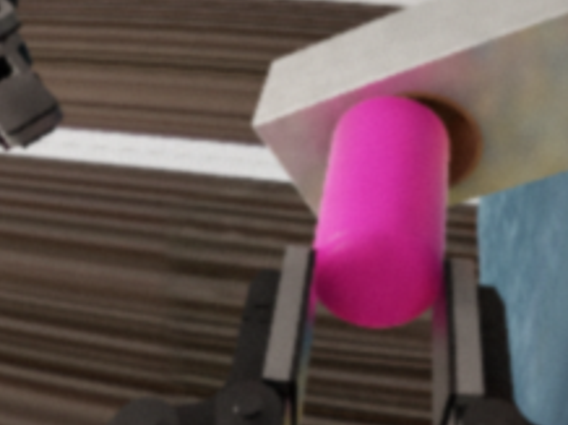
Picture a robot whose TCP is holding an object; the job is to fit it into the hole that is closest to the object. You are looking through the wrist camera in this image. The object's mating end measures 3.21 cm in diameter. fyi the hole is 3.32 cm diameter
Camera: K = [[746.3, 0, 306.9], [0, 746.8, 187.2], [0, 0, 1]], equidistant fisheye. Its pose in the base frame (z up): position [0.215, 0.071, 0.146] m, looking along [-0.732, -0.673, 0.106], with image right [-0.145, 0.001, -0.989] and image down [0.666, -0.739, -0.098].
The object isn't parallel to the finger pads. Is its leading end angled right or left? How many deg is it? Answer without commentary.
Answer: right, 2°
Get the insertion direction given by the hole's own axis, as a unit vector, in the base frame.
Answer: [-1.00, 0.00, 0.00]
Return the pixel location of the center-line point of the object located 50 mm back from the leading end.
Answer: x=380, y=274
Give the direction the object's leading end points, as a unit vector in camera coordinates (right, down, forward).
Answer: [0.13, -0.61, 0.78]
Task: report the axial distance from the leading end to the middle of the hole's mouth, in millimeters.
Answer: 2.3 mm
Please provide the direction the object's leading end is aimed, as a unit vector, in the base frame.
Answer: [-1.00, -0.07, 0.01]
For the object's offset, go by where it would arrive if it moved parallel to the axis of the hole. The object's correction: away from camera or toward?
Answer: Away from the camera.
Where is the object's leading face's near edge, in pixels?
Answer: x=393, y=95
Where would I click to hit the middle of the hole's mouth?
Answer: x=417, y=146
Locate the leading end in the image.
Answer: x=390, y=145
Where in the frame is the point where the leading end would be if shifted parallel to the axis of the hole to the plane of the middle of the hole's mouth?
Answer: x=391, y=139
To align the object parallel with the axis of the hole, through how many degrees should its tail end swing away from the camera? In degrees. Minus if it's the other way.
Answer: 4
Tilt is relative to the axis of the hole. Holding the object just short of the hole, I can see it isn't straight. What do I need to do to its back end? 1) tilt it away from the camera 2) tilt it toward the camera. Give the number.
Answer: 1
